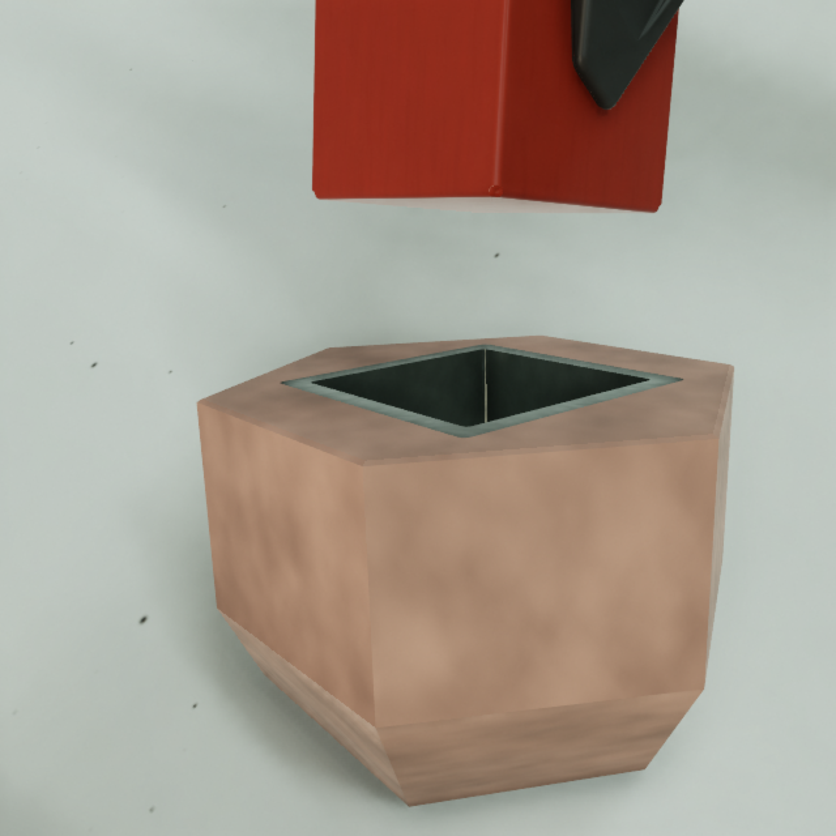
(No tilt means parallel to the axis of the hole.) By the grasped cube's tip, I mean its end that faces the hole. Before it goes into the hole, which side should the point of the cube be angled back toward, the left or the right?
It should be angled back toward the right.
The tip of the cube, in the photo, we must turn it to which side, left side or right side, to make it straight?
right
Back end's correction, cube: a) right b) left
b
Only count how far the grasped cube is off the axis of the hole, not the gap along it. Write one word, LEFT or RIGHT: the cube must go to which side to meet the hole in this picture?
LEFT
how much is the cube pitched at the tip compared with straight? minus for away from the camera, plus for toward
+4.4°
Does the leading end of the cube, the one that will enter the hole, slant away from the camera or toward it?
toward
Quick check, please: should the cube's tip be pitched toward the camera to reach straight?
No
